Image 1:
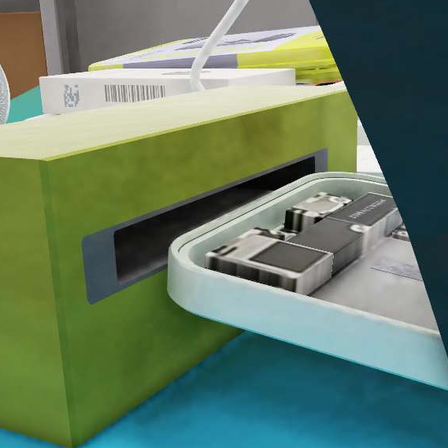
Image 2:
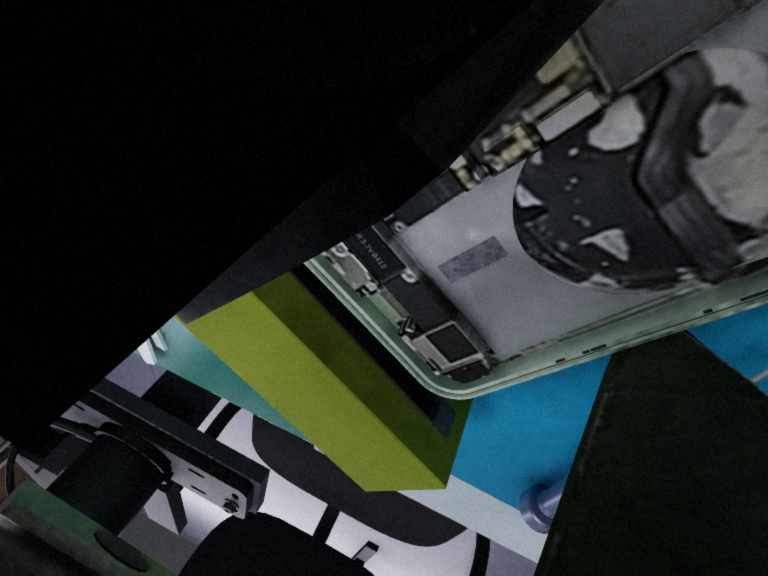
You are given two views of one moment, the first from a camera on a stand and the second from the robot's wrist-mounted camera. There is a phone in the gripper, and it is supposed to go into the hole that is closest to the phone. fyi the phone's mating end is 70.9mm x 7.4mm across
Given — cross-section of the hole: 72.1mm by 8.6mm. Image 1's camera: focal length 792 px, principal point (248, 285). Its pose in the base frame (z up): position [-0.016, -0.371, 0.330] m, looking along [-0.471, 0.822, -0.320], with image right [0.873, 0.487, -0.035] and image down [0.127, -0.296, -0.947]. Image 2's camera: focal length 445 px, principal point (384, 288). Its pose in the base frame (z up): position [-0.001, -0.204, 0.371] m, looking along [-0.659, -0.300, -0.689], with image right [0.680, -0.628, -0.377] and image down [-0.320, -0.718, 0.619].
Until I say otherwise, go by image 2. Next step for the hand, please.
Swing the phone's back end 4 deg toward the bottom of the picture and 6 deg nearer to the camera, pivoting on its leading end. Shift the phone 1.9 mm toward the bottom of the picture and 1.4 mm nearer to the camera. Then slide it straight in.
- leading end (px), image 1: (248, 219)
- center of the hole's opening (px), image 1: (235, 208)
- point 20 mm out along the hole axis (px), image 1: (333, 217)
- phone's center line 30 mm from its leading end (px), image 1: (400, 255)
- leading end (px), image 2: (367, 317)
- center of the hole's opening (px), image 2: (361, 327)
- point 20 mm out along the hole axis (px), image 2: (413, 306)
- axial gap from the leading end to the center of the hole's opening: 2.2 mm
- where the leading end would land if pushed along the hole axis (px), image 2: (361, 320)
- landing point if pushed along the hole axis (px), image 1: (238, 218)
